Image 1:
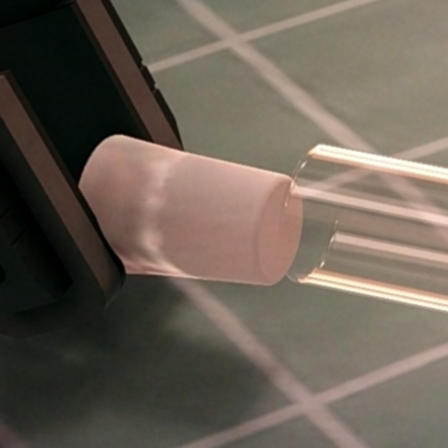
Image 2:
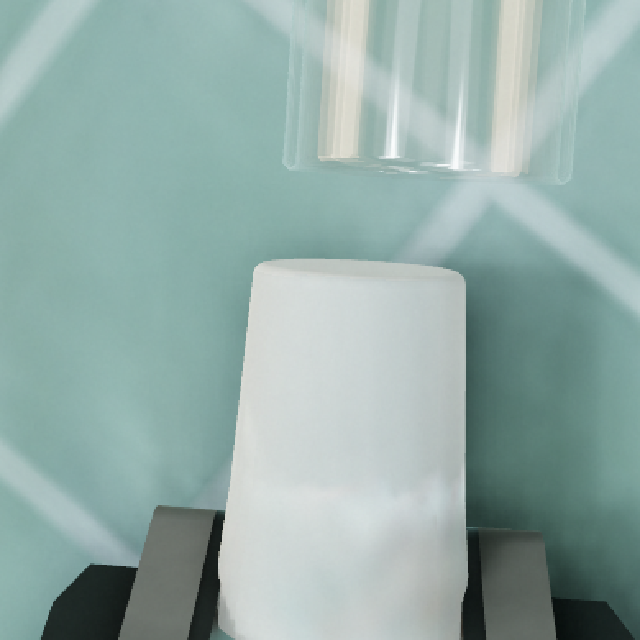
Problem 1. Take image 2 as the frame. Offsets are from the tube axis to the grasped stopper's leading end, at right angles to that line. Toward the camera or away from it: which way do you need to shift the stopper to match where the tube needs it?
Toward

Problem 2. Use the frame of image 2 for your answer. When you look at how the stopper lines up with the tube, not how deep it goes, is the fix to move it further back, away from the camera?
No

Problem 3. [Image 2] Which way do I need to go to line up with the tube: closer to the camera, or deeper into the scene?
Closer to the camera.

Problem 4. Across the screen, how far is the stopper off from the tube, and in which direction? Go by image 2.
4.2 mm to the left

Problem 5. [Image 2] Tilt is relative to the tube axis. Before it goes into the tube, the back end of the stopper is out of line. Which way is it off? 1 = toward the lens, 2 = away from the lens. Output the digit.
2

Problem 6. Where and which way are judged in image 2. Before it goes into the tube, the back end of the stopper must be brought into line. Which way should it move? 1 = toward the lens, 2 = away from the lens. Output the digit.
1

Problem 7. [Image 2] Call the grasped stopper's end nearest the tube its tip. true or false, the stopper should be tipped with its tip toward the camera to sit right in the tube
false
